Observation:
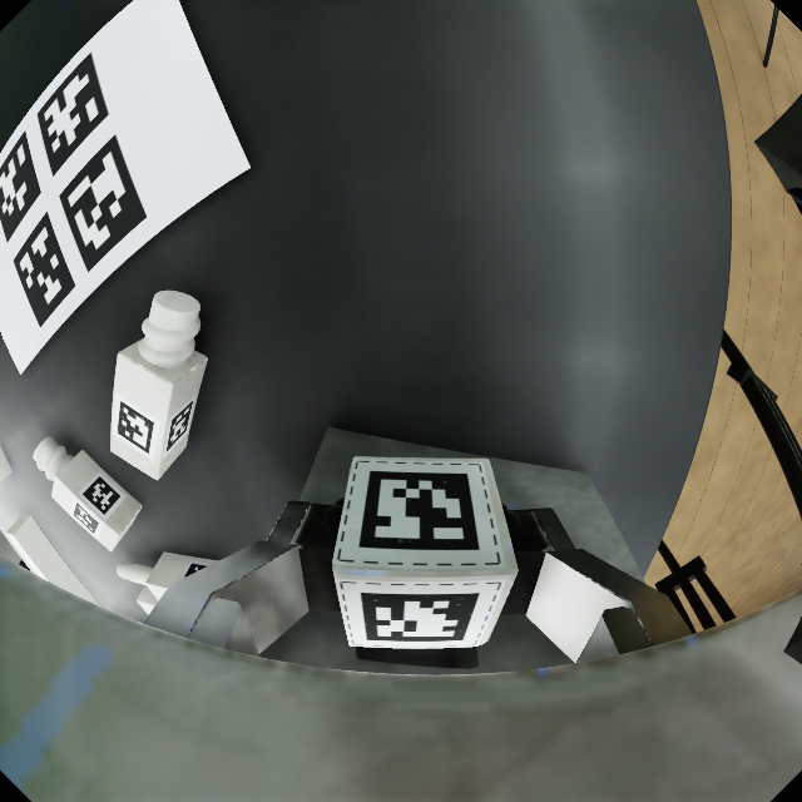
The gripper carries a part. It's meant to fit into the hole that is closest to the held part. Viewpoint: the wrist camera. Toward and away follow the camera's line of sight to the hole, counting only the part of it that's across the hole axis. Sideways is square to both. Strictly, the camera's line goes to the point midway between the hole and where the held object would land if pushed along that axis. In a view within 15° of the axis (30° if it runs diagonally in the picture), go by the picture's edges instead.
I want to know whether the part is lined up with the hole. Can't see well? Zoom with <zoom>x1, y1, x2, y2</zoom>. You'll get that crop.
<zoom>180, 430, 520, 770</zoom>
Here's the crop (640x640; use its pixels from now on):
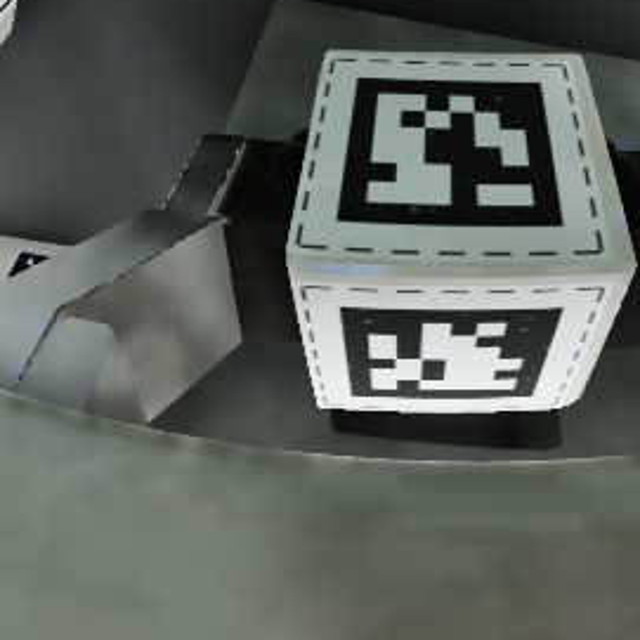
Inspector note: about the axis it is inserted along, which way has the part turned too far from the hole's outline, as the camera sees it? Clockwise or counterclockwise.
counterclockwise
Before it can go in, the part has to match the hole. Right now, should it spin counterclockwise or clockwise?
clockwise
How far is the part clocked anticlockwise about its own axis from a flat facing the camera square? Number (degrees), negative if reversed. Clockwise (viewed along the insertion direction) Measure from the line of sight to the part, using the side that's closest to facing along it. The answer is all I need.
+5
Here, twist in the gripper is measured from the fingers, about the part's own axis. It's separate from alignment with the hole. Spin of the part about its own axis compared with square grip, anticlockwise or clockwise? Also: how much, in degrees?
1° anticlockwise
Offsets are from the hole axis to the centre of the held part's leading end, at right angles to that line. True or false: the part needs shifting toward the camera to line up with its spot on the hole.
False
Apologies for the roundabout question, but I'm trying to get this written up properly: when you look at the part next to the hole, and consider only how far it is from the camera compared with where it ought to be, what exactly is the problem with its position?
It's too close to the camera
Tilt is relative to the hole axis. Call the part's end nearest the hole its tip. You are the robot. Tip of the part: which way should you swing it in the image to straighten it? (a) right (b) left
b
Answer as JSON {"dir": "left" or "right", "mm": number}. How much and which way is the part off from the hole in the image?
{"dir": "left", "mm": 2.8}
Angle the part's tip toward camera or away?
toward
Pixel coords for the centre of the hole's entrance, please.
(449, 347)
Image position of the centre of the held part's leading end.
(445, 306)
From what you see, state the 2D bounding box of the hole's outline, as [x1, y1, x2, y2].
[328, 248, 562, 450]
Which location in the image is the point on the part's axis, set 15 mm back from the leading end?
(451, 236)
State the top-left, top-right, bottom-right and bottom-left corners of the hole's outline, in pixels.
(352, 248), (544, 274), (562, 450), (328, 430)
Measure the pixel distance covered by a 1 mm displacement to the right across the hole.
6.9
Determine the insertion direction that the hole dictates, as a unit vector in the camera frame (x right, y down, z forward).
[-0.20, 0.87, 0.45]
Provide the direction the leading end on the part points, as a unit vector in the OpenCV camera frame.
[-0.02, 0.87, 0.49]
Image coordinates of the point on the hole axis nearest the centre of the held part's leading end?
(477, 290)
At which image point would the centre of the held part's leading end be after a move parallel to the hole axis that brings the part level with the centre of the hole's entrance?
(420, 363)
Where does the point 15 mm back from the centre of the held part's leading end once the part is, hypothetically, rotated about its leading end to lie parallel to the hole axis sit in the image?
(476, 233)
